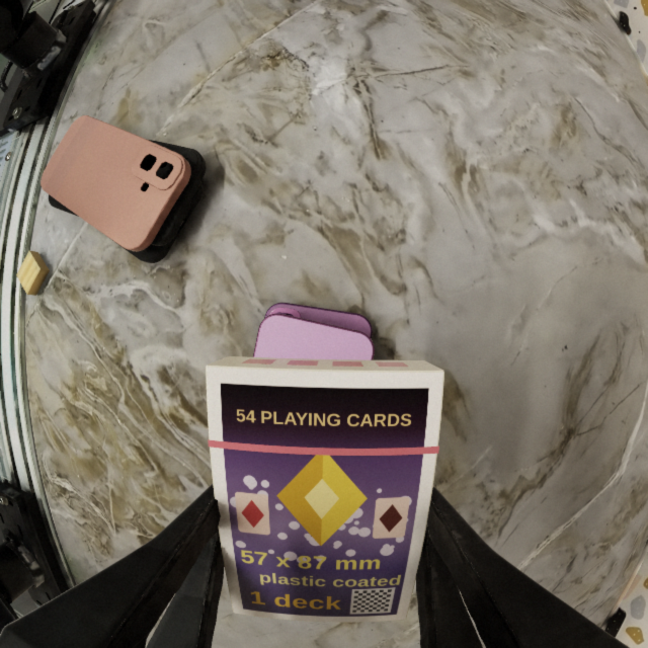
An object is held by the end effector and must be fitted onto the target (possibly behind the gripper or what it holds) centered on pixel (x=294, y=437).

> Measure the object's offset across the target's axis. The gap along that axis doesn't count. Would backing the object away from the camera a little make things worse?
No
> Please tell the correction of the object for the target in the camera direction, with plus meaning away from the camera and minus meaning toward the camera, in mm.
+20.7 mm
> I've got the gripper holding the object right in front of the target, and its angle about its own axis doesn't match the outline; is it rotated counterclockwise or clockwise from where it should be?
It's rotated 11° counterclockwise from where it should be.
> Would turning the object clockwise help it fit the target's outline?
Yes.
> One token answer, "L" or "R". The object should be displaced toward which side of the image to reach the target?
L
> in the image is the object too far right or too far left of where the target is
too far right
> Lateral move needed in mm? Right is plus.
-17.5 mm
